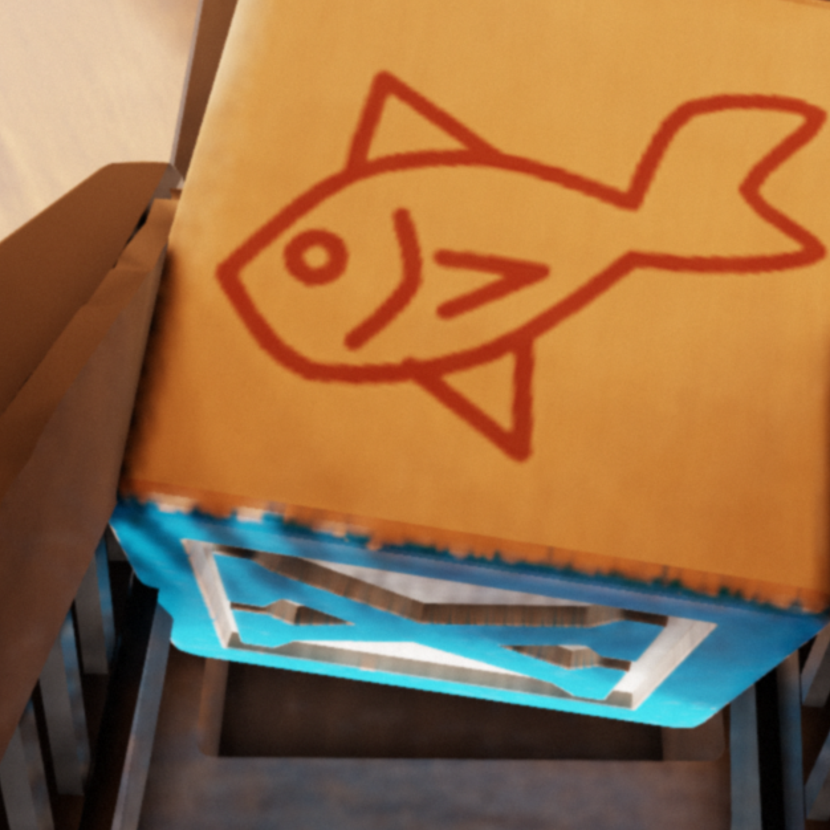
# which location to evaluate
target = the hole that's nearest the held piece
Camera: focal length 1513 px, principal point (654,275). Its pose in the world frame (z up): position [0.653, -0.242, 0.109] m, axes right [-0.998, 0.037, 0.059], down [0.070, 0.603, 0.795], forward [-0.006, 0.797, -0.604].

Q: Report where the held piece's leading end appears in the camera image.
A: (483,443)

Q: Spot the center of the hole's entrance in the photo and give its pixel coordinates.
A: (472,521)

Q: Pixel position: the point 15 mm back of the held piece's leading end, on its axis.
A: (505,349)

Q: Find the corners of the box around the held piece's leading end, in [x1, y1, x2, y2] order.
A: [170, 183, 744, 734]

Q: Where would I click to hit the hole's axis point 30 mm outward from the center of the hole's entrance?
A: (529,235)

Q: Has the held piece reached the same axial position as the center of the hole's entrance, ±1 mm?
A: no

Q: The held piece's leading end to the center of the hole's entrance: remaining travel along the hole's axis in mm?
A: 10 mm

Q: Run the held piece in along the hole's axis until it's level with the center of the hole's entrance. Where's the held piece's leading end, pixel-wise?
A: (468,521)

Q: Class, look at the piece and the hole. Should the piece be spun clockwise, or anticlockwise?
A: anticlockwise

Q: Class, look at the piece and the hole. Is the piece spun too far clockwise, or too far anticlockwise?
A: clockwise

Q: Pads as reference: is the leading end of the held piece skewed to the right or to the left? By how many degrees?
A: 0°

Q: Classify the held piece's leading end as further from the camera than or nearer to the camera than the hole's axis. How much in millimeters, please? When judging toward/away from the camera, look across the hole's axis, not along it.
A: 0 mm

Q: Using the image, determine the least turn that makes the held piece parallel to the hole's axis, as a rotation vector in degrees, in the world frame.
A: [12, -3, -1]

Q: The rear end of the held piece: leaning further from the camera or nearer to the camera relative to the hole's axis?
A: nearer

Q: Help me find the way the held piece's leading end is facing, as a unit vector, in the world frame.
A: [0.20, 0.96, -0.21]

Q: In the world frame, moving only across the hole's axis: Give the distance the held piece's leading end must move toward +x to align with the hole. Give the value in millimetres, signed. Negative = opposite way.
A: 0

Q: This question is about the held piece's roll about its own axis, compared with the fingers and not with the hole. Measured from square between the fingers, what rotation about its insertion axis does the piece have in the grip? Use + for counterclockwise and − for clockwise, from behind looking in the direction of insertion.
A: -6°

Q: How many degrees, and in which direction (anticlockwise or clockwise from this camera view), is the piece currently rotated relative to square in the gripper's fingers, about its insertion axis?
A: 6°, clockwise

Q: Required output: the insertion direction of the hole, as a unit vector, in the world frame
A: [0.23, 0.97, 0.00]
